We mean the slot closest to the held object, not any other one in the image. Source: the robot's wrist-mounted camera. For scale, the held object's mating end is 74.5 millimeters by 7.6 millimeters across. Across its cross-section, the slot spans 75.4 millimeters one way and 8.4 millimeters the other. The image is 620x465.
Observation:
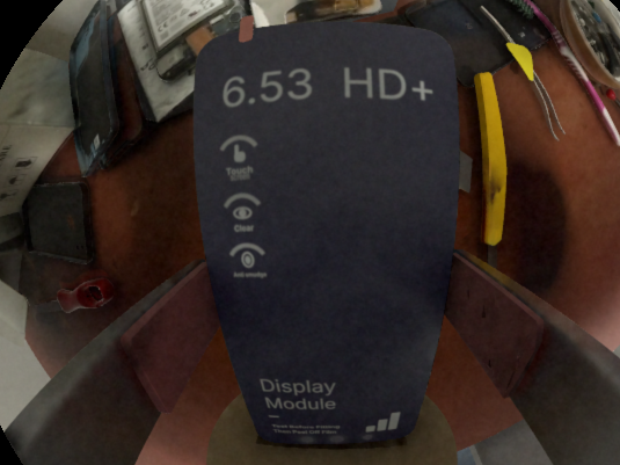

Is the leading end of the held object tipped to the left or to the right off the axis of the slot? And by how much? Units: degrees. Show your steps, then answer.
Leading end at (336, 438)
50 mm back along its center line: (333, 369)
If it were straight, that would be at (335, 368)
The difference has a component of 2.1 px to the left
At about 2.72 px/mm, that's 2.1 / 2.72 = 0.8 mm
Its rear end leans asin(0.8 / 50) = 1° that way, so its leading end points to the right
=> Right, 1°
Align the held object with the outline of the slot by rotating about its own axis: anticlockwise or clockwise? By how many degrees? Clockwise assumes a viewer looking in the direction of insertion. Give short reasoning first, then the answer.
Across its leading end, its midline runs from (269, 437) to (402, 432)
Matched to the slot, that would run from (269, 435) to (403, 434)
So it's rolled about 2° anticlockwise
=> Clockwise, 2°
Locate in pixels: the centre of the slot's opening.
(331, 442)
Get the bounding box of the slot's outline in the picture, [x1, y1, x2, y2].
[255, 432, 405, 449]
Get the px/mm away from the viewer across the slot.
1.6
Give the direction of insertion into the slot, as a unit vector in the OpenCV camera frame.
[0.00, 0.95, 0.31]
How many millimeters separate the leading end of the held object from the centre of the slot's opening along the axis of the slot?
2.2 mm
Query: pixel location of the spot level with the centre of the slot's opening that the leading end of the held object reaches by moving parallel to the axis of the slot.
(336, 440)
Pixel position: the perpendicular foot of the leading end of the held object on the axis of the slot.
(331, 440)
